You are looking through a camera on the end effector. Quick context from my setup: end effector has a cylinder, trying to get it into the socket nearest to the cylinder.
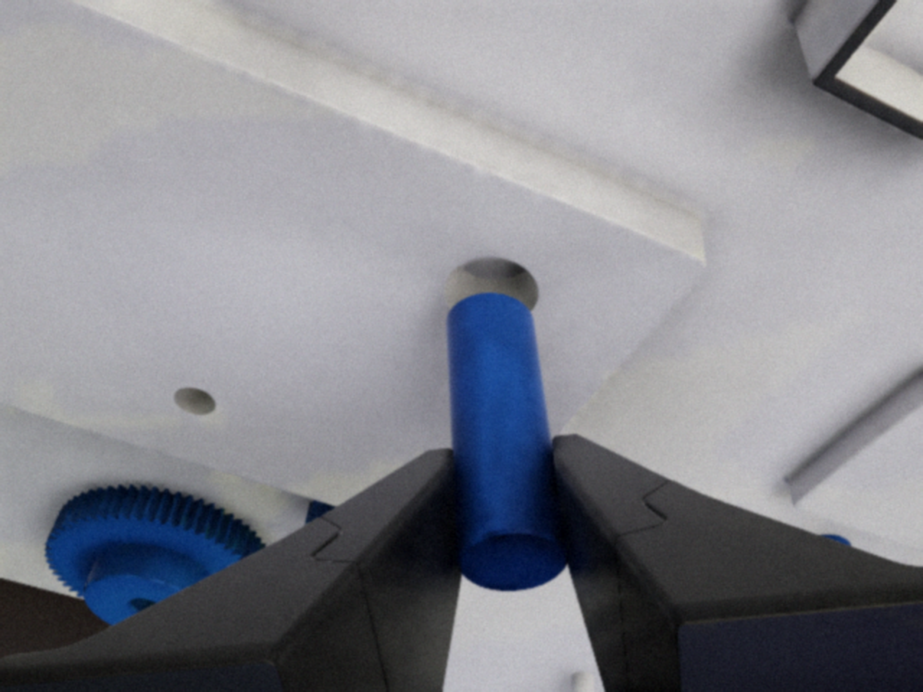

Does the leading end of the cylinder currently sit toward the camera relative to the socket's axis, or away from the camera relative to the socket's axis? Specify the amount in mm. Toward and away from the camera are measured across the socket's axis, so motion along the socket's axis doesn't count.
1.9 mm toward
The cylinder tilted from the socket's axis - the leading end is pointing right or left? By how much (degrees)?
6.2° left
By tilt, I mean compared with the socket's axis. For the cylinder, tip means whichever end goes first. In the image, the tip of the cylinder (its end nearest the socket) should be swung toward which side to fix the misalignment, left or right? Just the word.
right
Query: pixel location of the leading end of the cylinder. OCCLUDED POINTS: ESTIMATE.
(489, 322)
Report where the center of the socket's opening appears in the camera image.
(490, 293)
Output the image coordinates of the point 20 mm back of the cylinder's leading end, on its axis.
(497, 407)
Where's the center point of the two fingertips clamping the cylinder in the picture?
(515, 461)
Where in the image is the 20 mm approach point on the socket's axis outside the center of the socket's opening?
(485, 372)
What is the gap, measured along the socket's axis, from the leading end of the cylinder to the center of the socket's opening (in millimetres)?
9.8
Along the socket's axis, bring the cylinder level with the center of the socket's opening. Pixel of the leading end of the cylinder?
(492, 286)
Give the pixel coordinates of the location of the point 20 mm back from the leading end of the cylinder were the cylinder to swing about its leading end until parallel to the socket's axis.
(484, 408)
